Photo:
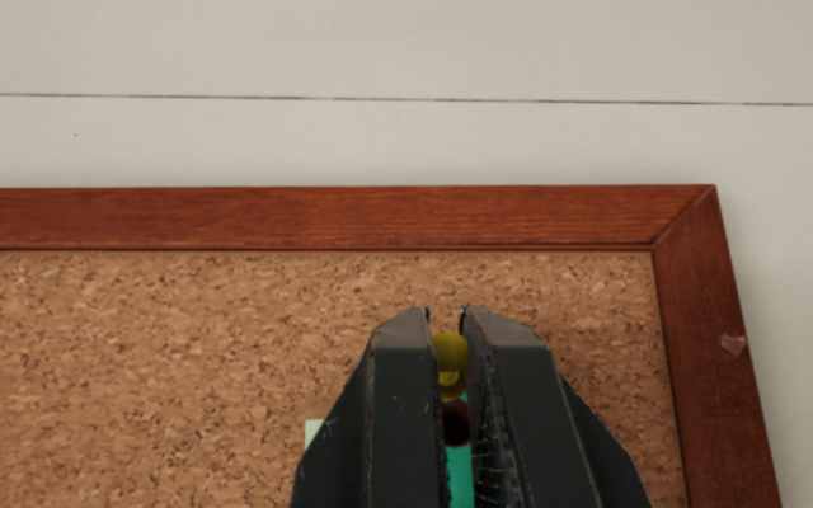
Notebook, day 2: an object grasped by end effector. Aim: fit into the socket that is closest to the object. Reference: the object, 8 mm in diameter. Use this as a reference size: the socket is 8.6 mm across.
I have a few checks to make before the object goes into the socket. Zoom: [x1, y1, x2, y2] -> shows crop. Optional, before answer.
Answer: [390, 330, 530, 470]
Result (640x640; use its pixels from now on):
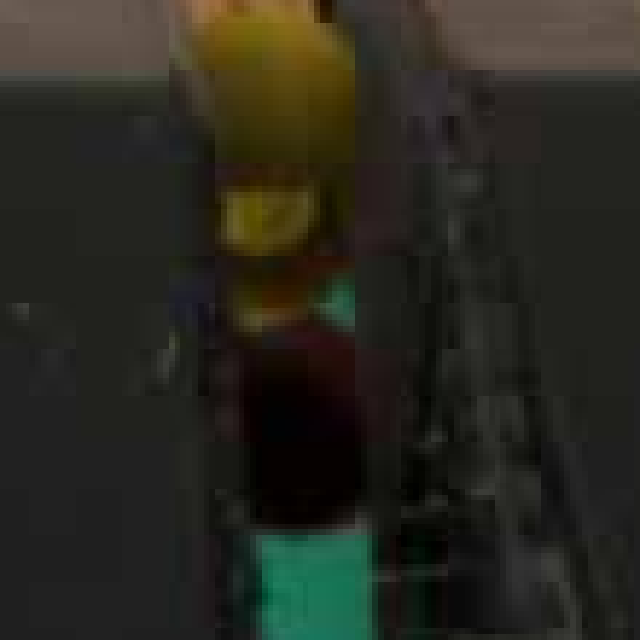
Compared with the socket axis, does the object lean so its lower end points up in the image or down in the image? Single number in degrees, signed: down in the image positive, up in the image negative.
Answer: 10
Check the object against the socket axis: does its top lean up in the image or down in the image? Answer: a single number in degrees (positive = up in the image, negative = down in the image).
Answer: 10
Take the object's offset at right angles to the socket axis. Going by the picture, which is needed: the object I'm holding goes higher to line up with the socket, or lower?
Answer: lower
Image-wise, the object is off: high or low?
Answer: High
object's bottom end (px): (256, 333)
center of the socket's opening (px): (291, 423)
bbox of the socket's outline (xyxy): [191, 322, 392, 527]
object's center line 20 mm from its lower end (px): (264, 133)
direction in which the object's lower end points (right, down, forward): [0.04, 0.56, 0.83]
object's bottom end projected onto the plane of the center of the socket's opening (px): (255, 355)
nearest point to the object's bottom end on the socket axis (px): (294, 403)
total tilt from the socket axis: 10°
